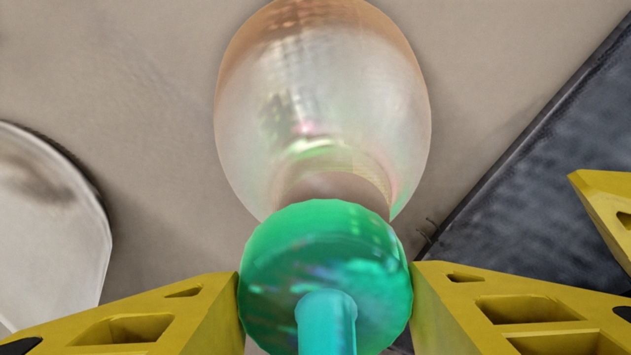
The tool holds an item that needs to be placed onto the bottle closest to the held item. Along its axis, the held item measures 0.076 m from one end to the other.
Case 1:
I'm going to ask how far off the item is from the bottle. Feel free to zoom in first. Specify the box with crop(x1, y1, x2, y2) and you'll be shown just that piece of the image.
crop(170, 75, 450, 355)
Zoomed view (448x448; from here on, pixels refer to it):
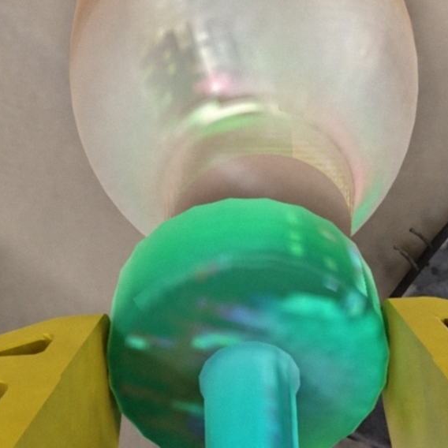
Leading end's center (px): (244, 308)
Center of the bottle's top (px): (261, 233)
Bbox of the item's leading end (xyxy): [113, 195, 375, 406]
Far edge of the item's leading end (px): (254, 406)
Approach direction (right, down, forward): [-0.03, -0.47, 0.88]
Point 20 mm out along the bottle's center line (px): (272, 329)
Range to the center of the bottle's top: 11.5 cm
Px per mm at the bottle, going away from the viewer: 6.3
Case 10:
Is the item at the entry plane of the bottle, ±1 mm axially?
No
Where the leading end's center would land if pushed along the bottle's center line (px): (240, 251)
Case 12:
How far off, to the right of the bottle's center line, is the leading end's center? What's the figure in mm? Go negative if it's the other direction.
-3
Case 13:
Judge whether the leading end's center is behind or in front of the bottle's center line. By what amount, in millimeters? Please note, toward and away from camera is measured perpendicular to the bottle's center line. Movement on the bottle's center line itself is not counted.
3 mm behind
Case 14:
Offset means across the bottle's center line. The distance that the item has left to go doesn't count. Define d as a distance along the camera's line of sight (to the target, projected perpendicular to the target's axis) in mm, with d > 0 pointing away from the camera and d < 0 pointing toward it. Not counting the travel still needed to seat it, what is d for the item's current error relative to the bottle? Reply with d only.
3
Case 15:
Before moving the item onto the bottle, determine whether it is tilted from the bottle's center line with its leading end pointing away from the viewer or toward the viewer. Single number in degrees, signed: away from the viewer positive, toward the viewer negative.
1
